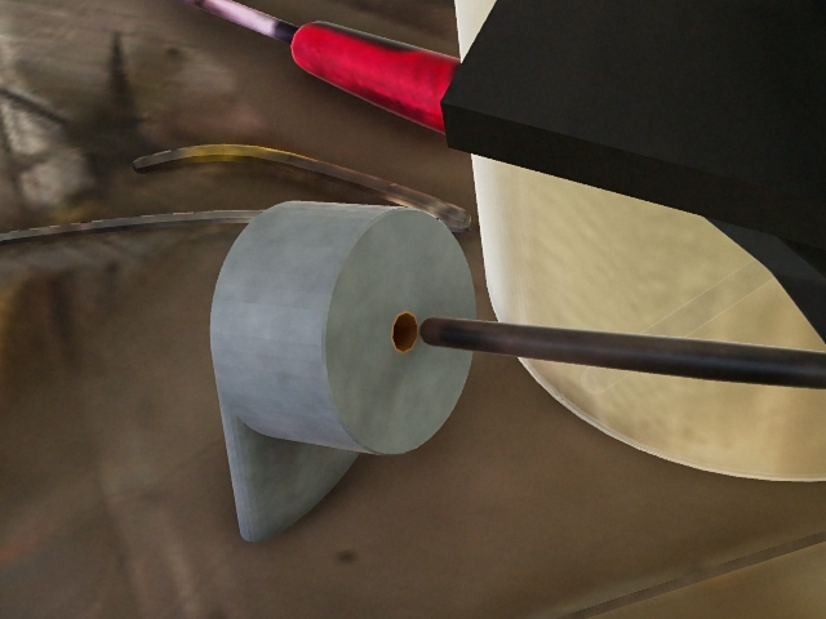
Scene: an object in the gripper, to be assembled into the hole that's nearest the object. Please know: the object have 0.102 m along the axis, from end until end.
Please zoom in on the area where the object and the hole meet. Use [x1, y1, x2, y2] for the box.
[320, 220, 540, 440]
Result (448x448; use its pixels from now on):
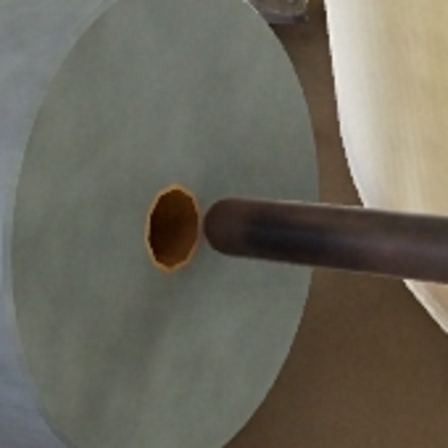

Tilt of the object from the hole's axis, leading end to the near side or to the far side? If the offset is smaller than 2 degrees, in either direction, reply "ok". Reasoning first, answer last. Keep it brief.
Leading end at (208, 224)
20 mm back along its center line: (409, 243)
If it were straight, that would be at (412, 247)
The difference has a component of 2.8 px to the near side
At about 7.1 px/mm, that's 2.8 / 7.1 = 0.4 mm
Its rear end leans asin(0.4 / 20) = 1° that way, so its leading end points to the far side
=> ok

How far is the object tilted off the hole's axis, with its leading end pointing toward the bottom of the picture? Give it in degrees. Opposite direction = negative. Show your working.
Leading end at (208, 224)
20 mm back along its center line: (409, 243)
If it were straight, that would be at (412, 247)
The difference has a component of 3.2 px toward the top of the picture
At about 12.83 px/mm, that's 3.2 / 12.83 = 0.2 mm
Its rear end leans asin(0.2 / 20) = 1° that way, so its leading end points toward the bottom of the picture
=> 1

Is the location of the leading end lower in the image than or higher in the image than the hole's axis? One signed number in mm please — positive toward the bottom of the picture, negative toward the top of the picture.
-0.6

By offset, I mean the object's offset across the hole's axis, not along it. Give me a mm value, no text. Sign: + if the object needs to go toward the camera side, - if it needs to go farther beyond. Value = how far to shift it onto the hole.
3.3

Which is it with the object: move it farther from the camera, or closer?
Move it closer to the camera, 3.3 mm.

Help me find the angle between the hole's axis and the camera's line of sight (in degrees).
53 degrees

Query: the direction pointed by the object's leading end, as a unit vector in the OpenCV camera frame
[-0.78, -0.07, 0.62]

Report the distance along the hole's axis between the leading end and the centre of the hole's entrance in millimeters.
1.0 mm

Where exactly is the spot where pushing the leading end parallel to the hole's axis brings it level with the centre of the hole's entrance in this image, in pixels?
(198, 223)

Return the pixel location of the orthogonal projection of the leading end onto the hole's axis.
(183, 229)
